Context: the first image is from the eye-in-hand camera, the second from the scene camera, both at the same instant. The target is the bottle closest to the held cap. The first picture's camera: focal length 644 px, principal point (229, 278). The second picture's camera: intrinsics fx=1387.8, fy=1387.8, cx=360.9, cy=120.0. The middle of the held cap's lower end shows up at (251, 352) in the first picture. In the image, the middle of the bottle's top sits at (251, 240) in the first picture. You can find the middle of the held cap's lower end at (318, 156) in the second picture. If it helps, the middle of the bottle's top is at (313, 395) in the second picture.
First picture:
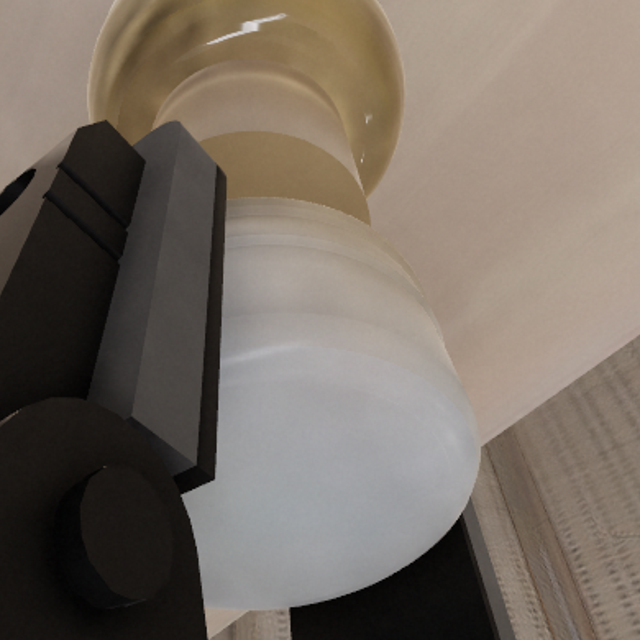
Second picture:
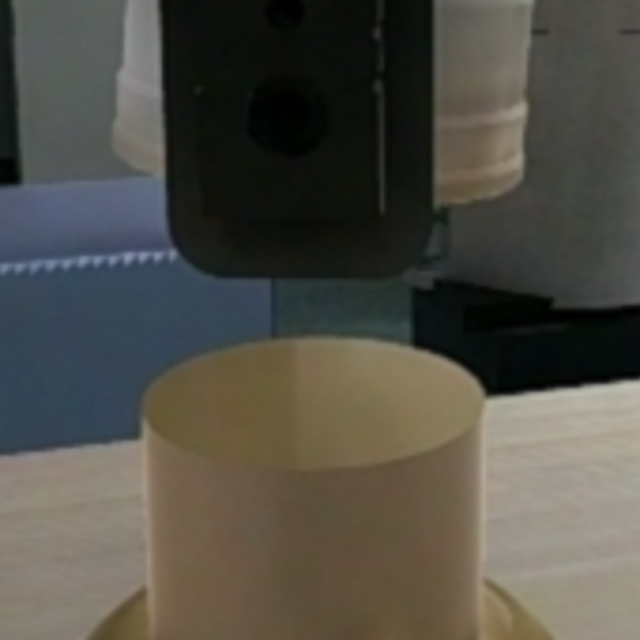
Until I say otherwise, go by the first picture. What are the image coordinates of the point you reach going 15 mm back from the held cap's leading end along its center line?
(264, 455)
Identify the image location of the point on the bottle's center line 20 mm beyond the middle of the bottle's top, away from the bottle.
(254, 334)
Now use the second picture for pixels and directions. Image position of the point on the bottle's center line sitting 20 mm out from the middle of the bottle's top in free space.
(311, 206)
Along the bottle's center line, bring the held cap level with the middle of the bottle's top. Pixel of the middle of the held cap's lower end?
(321, 389)
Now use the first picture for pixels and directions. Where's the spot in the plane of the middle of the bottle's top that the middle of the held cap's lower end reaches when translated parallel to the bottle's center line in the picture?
(247, 230)
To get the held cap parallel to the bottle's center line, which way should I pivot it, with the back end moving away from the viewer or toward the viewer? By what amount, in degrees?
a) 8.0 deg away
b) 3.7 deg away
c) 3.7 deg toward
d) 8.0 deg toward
b
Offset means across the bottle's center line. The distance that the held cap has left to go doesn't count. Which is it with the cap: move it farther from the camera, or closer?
Move it farther from the camera, 1.7 mm.
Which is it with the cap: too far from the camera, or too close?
Too close to the camera, 1.7 mm.
